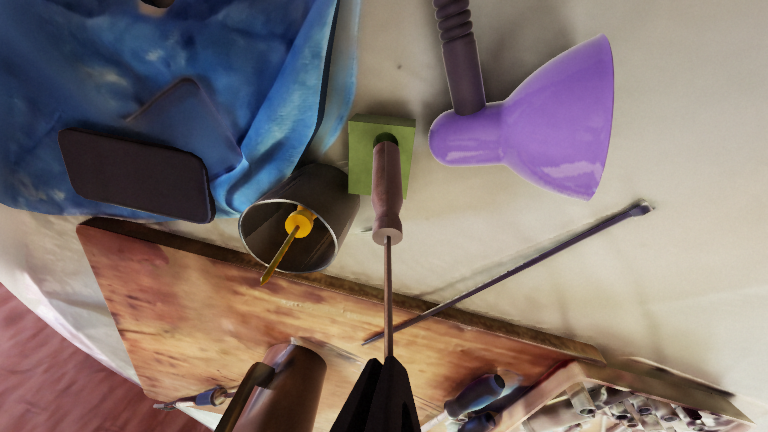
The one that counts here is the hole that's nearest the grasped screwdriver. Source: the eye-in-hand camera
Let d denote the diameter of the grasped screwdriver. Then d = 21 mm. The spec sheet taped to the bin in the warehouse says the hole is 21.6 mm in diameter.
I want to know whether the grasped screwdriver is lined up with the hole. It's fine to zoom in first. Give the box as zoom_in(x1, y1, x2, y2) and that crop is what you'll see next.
zoom_in(340, 100, 450, 210)
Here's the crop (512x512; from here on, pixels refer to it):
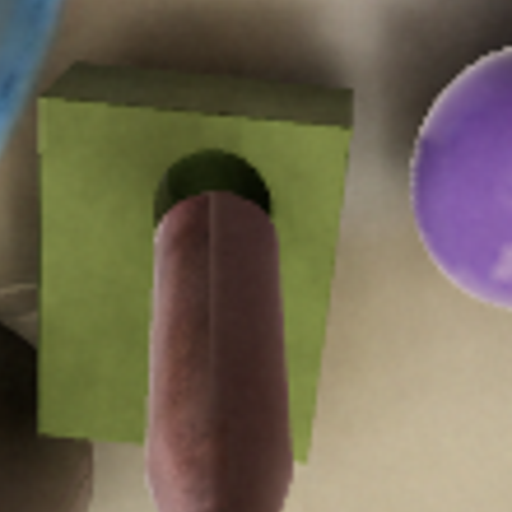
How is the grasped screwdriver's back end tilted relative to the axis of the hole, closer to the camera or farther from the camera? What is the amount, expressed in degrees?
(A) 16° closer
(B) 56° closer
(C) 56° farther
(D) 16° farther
D
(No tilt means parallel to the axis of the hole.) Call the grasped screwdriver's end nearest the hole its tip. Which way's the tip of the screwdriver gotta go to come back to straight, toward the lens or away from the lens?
Away
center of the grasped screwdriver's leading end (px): (216, 231)
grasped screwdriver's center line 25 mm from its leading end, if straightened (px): (202, 279)
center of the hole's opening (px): (212, 211)
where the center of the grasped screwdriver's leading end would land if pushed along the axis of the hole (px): (222, 211)
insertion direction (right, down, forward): [0.10, -0.51, 0.86]
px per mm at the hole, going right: 5.6
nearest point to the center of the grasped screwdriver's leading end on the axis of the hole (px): (205, 231)
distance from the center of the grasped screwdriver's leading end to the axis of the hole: 1.9 mm
